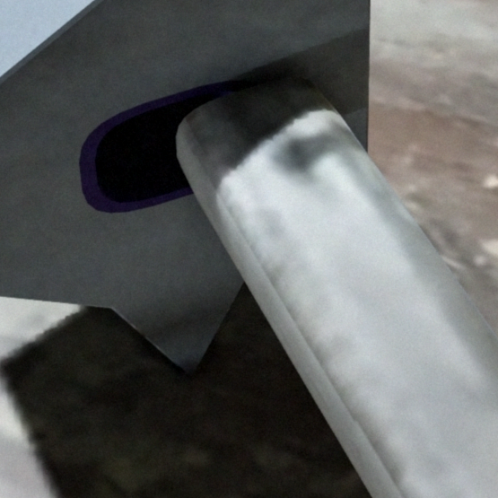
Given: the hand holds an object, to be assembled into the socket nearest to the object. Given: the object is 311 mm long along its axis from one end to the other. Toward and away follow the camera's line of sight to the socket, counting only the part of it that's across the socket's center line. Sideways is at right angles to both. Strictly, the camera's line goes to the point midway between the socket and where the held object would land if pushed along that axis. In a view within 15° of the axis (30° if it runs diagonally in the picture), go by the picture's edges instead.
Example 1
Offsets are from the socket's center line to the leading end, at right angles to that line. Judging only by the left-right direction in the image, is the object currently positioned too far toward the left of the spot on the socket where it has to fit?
No
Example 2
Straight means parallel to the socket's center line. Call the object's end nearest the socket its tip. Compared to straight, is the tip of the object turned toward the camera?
Yes
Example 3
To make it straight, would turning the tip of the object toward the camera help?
No
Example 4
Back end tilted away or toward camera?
away
